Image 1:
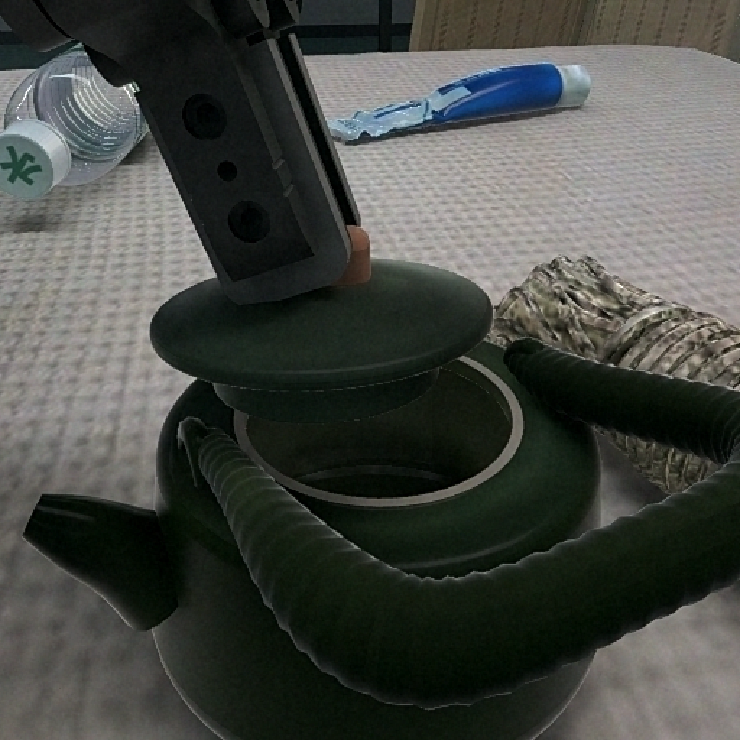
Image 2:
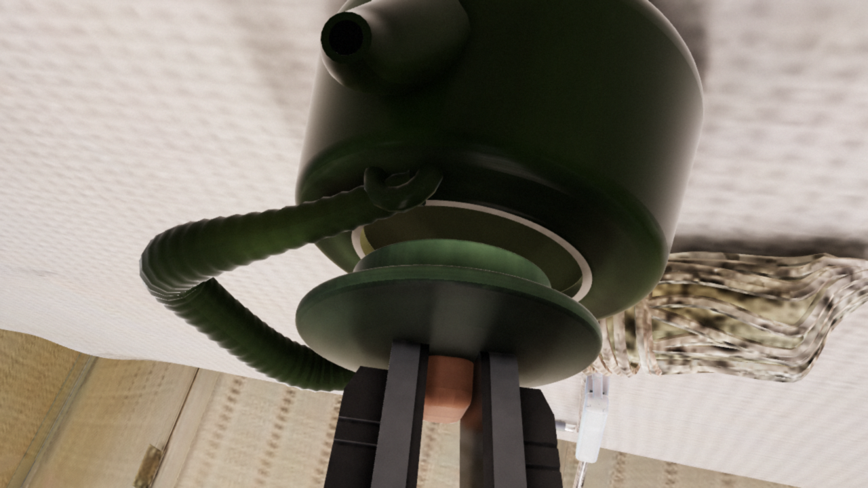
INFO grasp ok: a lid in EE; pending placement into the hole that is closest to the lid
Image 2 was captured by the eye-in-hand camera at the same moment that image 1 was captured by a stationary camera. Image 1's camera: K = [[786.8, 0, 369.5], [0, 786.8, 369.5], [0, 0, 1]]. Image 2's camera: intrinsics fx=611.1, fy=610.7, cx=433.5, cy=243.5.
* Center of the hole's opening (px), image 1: [378, 409]
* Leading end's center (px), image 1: [326, 371]
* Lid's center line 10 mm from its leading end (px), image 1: [323, 321]
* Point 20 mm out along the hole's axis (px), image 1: [379, 319]
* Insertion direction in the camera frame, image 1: [-0.01, 0.85, 0.53]
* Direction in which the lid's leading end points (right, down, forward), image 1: [0.04, 0.91, 0.41]
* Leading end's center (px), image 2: [450, 287]
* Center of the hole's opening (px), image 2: [468, 267]
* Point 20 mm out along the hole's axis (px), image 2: [450, 347]
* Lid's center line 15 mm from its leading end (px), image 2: [445, 355]
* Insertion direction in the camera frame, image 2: [0.22, -0.87, 0.44]
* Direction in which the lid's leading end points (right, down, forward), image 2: [0.08, -0.87, 0.49]
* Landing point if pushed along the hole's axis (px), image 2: [460, 246]
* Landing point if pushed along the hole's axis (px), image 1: [328, 416]

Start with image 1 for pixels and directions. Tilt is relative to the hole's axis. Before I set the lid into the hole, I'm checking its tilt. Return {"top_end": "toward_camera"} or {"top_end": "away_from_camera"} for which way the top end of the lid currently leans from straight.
{"top_end": "away_from_camera"}

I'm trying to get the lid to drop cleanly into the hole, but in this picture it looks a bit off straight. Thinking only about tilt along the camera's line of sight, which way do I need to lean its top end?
Toward the camera

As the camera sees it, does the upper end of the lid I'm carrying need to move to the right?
Yes

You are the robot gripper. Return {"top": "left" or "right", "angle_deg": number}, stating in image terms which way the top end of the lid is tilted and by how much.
{"top": "left", "angle_deg": 3}

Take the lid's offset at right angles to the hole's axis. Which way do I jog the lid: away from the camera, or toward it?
away

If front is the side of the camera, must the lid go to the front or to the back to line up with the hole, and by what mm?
To the back, 2 mm.

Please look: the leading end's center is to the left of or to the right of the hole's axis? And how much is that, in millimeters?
10 mm left

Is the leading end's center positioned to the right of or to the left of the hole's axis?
Left

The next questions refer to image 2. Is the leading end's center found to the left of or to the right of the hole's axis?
Left

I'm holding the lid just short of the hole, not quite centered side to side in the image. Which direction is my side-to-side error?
Leftward.
